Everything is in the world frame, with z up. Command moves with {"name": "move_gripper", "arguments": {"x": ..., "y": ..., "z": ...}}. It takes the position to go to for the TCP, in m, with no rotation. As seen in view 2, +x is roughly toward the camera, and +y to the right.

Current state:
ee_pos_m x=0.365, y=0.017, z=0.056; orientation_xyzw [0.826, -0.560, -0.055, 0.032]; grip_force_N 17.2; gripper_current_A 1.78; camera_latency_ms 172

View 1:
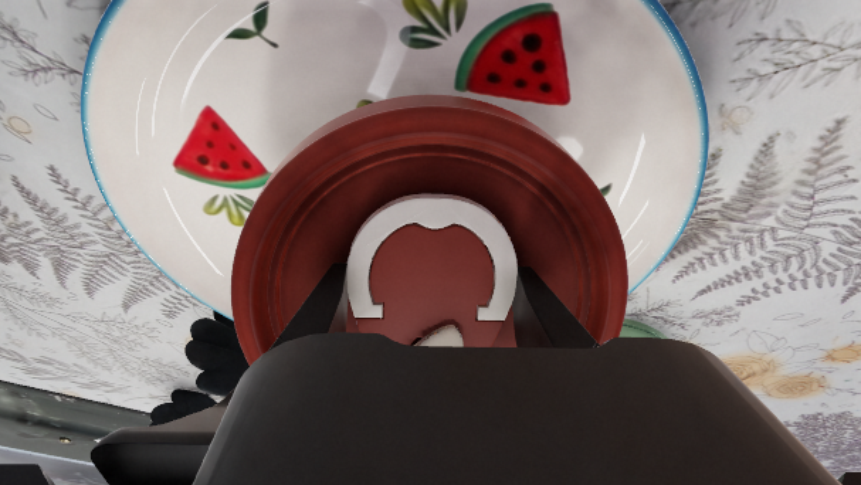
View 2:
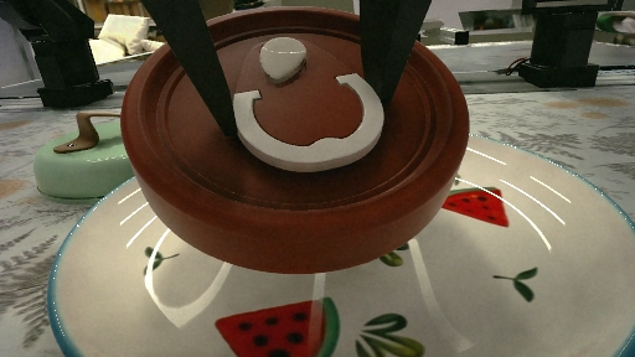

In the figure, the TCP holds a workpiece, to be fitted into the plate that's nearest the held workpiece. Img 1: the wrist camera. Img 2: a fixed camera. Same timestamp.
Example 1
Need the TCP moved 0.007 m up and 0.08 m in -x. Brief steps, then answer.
Now at x=0.365, y=0.017, z=0.056
Move by x=-0.080, y=0.000, z=0.007
x: 0.365 - 0.080 = 0.285
y: 0.017 + 0.000 = 0.017
z: 0.056 + 0.007 = 0.063
So: {"name": "move_gripper", "arguments": {"x": 0.285, "y": 0.017, "z": 0.063}}
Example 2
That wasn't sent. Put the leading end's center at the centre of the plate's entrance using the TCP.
{"name": "move_gripper", "arguments": {"x": 0.360, "y": 0.030, "z": 0.028}}
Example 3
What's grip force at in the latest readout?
17.2 N
